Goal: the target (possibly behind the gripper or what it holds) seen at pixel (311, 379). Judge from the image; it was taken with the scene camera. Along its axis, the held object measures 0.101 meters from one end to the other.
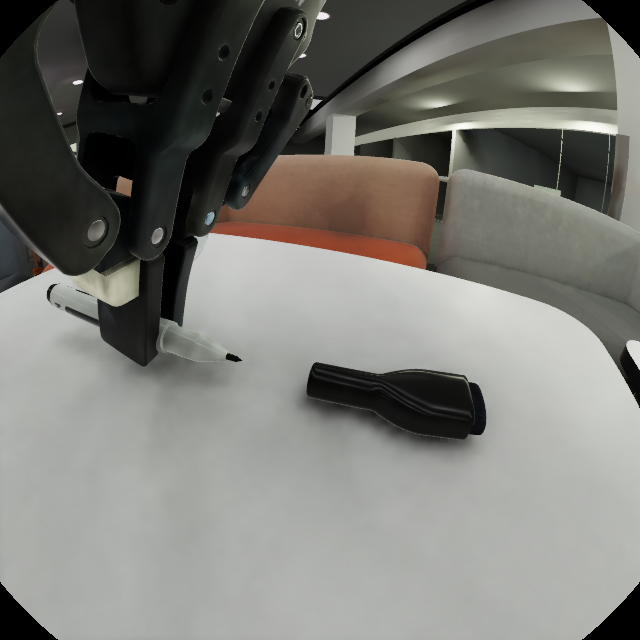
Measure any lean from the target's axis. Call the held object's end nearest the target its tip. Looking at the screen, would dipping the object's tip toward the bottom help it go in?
No

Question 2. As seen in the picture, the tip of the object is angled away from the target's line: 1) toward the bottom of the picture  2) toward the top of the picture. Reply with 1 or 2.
1

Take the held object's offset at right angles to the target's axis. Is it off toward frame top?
Yes

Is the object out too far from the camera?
No

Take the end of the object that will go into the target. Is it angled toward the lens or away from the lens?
Away from the lens

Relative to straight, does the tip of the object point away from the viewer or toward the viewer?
away
